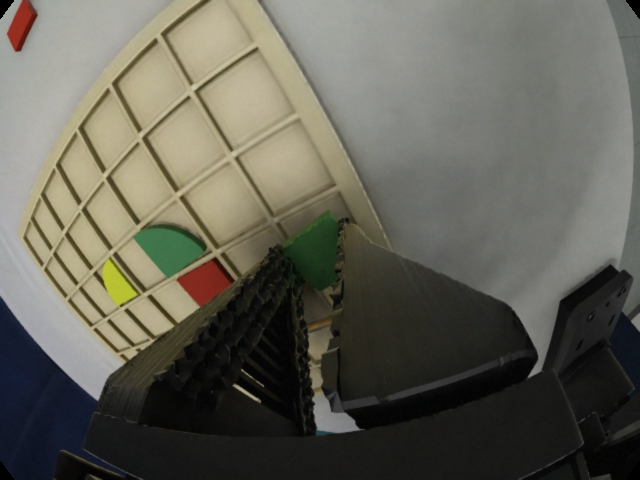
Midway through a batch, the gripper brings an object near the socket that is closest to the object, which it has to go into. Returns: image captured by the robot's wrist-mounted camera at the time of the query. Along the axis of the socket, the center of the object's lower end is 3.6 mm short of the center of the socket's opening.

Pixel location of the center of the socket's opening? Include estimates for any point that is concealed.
[324, 236]
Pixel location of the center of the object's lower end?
[324, 250]
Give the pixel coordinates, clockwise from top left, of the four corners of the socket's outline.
[275, 223], [339, 190], [370, 249], [310, 275]
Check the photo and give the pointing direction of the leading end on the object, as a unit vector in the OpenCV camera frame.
[0.00, -0.56, 0.83]
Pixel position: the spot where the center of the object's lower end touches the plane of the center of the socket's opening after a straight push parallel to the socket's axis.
[324, 245]
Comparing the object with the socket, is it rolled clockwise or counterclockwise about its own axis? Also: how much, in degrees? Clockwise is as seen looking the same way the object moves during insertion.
12° counterclockwise
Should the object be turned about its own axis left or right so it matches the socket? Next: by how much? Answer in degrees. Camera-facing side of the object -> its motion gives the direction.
12° right
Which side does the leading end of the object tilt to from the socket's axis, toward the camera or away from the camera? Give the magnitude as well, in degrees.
5° toward
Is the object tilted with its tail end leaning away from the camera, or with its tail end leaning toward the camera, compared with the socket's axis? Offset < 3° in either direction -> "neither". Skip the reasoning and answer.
Away
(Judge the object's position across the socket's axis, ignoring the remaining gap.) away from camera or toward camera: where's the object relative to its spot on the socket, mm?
away from camera, 4 mm
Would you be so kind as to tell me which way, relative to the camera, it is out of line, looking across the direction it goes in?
Away from the camera
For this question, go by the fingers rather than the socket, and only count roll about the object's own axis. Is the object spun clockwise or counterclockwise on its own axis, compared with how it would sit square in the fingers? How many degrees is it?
18° counterclockwise
